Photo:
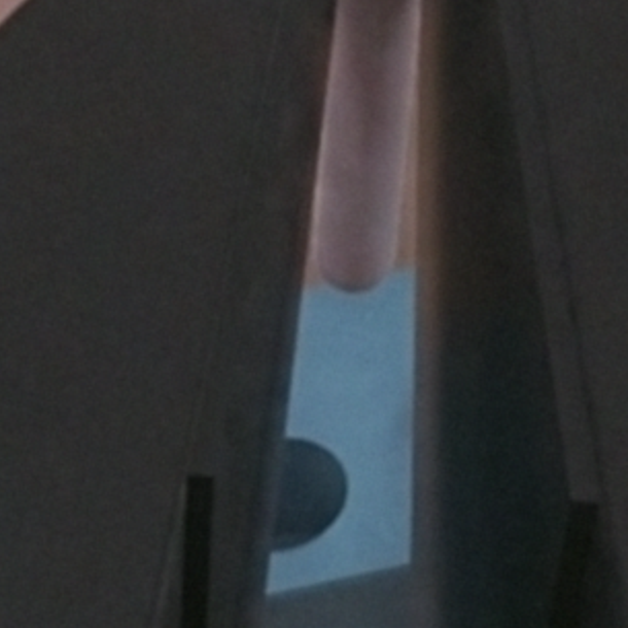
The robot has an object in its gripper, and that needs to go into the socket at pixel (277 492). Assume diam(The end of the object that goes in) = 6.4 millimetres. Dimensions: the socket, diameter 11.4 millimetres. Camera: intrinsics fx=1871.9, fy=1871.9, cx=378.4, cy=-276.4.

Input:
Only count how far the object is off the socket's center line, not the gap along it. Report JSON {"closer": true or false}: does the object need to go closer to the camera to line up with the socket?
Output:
{"closer": true}
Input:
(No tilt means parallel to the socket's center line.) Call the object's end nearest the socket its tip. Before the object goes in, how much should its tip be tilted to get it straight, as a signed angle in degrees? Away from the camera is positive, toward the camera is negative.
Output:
-2.1°
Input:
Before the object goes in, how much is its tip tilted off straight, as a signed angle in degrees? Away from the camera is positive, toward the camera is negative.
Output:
+2.1°
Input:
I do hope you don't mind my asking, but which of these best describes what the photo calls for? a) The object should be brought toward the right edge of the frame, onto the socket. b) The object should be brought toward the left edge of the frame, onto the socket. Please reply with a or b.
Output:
b
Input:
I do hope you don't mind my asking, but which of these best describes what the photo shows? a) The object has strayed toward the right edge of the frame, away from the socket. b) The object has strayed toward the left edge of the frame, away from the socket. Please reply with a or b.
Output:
a
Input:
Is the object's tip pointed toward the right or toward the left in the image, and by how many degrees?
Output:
Toward the left, 9.6°
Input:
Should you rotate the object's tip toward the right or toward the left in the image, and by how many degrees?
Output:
Toward the right, 9.6°
